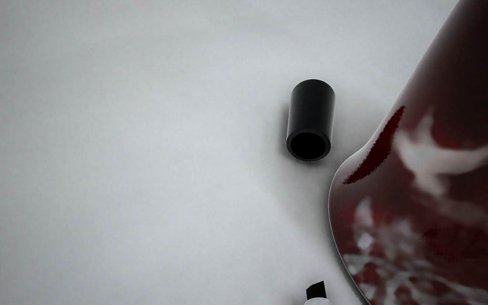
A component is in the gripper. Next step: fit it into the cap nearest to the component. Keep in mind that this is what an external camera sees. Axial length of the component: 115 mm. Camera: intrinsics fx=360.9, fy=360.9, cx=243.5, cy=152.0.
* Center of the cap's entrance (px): [308, 145]
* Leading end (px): [315, 281]
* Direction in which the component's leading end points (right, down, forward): [-0.01, -0.69, 0.73]
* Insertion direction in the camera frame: [0.20, -0.67, 0.72]
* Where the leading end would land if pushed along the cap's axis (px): [324, 144]

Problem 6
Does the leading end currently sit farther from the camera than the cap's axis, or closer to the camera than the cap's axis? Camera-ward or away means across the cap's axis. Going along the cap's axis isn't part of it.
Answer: Closer

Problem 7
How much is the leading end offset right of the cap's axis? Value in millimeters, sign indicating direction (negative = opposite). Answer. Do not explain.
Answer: +6.0

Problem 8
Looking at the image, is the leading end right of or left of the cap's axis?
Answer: Right
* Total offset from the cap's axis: 6.1 mm
